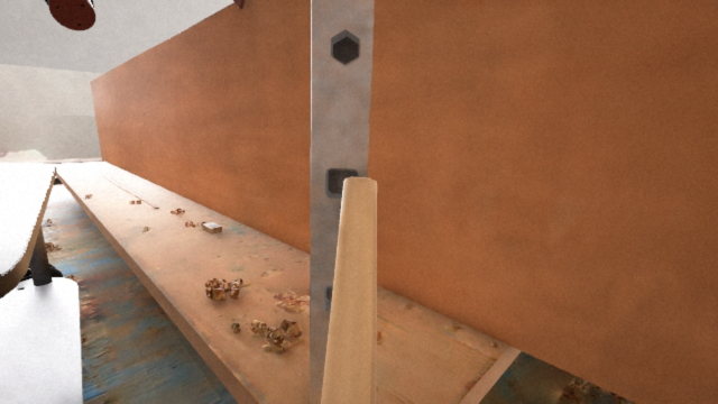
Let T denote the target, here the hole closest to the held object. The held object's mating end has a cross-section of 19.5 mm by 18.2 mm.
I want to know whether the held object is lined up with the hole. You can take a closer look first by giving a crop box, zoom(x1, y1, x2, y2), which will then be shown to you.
zoom(280, 160, 430, 310)
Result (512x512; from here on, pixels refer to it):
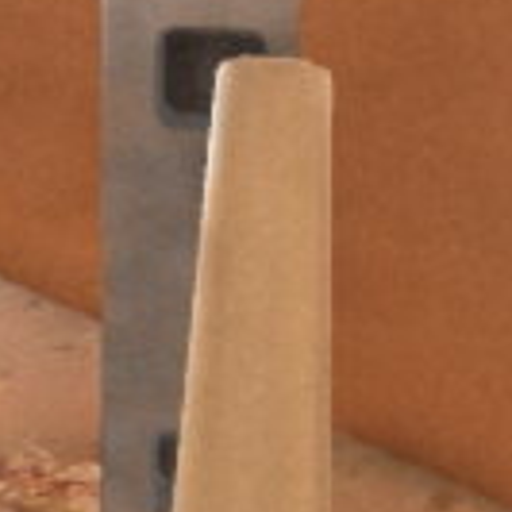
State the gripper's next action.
Swing the held object's back end 28 degrees toward the top of the picture, pivoting on its leading end. Twist it 3 degrees counterclockwise, as seen from its back end. Move the held object 11.5 mm left and 0.7 mm toward the top of the picture. Then guide it straight in.
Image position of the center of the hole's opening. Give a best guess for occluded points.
(209, 79)
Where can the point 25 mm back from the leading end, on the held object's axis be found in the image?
(267, 190)
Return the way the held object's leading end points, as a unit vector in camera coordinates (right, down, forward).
[0.03, -0.65, 0.76]
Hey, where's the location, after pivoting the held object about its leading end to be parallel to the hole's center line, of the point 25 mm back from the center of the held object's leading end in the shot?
(269, 122)
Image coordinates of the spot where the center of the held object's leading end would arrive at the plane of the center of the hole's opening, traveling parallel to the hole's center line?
(272, 84)
